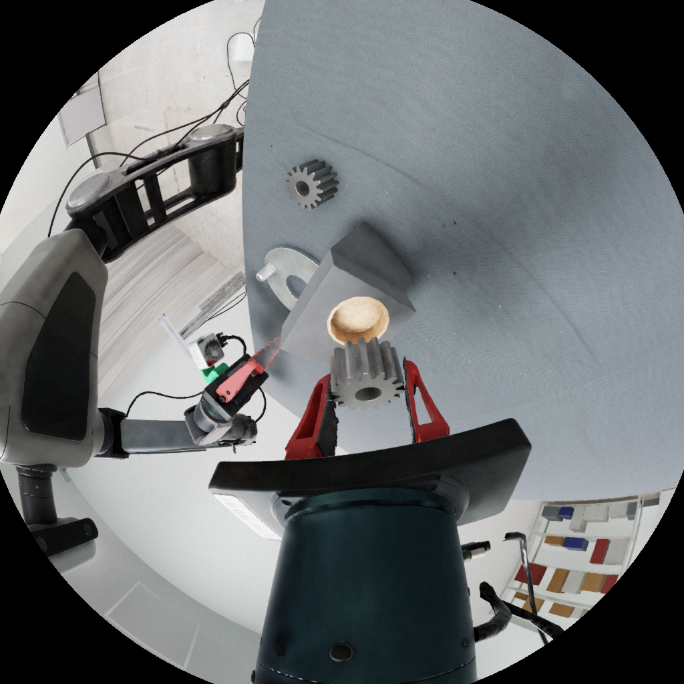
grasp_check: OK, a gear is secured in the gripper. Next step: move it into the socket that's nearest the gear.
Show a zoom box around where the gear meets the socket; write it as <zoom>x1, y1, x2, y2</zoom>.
<zoom>270, 230, 470, 430</zoom>
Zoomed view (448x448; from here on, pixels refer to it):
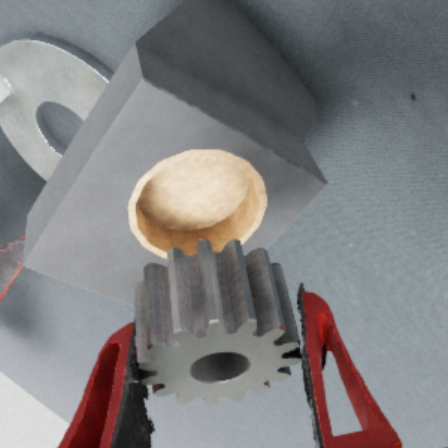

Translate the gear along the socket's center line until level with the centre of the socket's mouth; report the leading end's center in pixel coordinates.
(185, 194)

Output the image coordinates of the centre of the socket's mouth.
(198, 209)

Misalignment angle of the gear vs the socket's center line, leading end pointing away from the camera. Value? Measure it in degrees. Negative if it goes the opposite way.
-5

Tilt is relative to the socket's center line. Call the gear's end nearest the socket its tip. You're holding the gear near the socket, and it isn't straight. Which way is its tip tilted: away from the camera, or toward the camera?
toward

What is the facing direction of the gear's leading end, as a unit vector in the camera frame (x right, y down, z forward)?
[-0.05, -0.74, 0.67]

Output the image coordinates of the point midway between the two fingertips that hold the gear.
(215, 322)

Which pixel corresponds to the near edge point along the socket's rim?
(185, 158)

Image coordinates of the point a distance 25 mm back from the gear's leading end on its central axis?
(219, 366)

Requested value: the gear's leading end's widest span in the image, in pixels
150 px

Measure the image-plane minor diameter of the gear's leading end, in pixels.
93 px

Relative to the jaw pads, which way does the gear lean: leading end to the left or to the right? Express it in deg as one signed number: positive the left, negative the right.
0

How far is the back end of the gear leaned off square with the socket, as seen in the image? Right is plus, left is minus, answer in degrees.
-5°

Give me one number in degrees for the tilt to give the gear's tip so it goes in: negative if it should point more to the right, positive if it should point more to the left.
+5°

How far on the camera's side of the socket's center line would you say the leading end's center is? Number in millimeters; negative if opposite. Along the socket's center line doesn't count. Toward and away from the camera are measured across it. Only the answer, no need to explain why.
8

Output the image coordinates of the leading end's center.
(209, 289)
